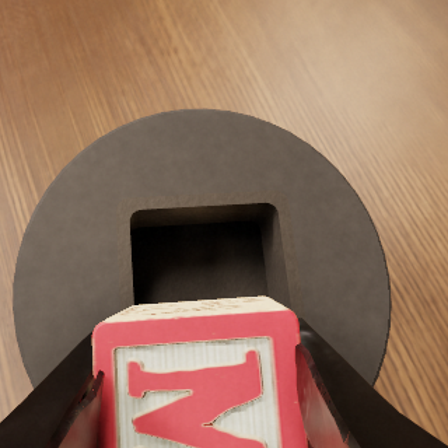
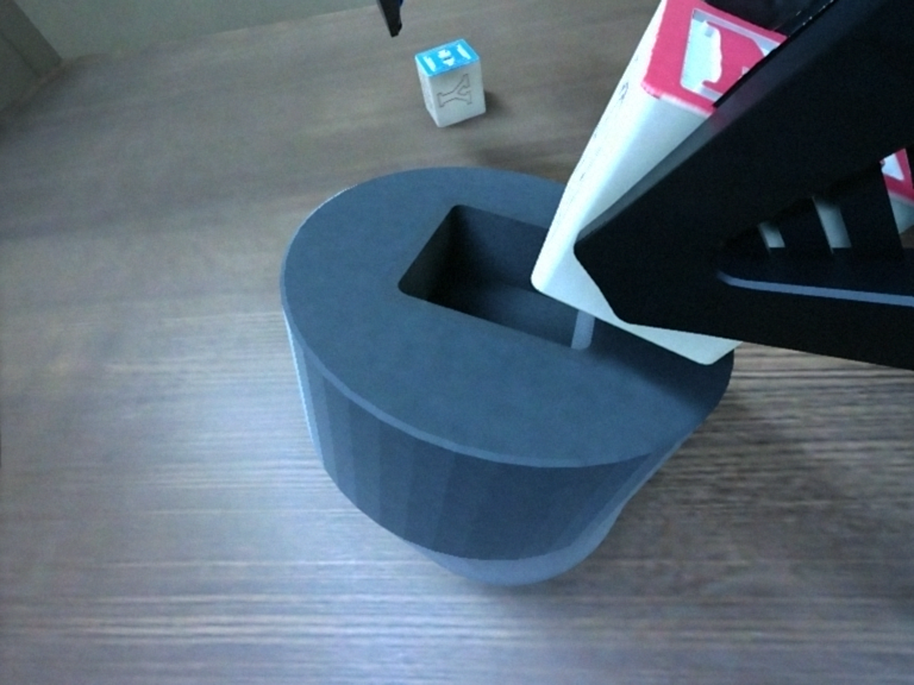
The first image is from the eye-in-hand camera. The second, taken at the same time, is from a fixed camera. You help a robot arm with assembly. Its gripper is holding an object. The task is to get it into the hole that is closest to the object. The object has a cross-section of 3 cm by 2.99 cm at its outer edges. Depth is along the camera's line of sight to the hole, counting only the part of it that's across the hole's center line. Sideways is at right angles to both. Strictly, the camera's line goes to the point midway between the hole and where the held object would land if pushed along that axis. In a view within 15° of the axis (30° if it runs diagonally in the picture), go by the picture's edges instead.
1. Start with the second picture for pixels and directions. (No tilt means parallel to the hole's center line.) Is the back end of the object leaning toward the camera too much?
Yes
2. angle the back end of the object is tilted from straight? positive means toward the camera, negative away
+9°
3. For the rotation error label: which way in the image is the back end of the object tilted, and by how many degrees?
Right, 9°
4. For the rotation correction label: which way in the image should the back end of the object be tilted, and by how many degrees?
Left, 9°
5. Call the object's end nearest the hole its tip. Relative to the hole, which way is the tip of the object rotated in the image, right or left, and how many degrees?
Left, 9 degrees
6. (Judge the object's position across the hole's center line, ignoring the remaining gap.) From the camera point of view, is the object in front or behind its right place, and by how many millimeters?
In front, 4 mm
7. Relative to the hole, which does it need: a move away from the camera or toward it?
away
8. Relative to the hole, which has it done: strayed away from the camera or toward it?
toward
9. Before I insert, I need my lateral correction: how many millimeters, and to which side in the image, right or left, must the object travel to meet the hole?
20 mm, left
